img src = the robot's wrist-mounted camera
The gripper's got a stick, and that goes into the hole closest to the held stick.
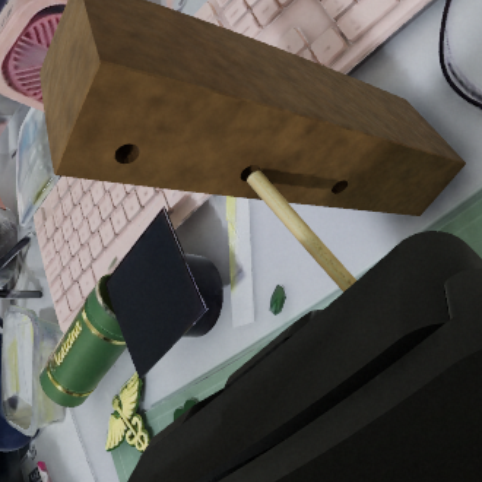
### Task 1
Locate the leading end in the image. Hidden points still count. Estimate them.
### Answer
(252, 174)
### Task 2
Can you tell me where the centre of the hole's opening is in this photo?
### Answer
(250, 173)
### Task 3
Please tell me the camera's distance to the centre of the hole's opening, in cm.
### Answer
15.7 cm
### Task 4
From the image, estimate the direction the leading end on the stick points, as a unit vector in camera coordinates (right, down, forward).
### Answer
[-0.66, -0.73, 0.18]
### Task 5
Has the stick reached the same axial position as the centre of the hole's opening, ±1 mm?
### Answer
yes
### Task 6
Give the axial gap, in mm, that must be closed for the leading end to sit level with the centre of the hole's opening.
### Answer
0.9 mm
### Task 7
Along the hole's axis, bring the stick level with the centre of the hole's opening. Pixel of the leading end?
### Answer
(251, 172)
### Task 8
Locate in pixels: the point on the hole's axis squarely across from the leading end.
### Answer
(251, 175)
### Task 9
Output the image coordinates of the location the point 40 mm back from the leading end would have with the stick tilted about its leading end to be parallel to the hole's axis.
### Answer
(312, 275)
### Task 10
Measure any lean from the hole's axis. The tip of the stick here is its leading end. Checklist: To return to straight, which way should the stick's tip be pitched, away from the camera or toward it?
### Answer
The tip should be pitched 22° away from the camera.
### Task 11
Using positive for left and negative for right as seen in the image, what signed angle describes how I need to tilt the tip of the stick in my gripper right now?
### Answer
-10°
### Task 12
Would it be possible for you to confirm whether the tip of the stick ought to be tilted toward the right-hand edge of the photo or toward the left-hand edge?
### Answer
It ought to be tilted toward the right-hand edge.
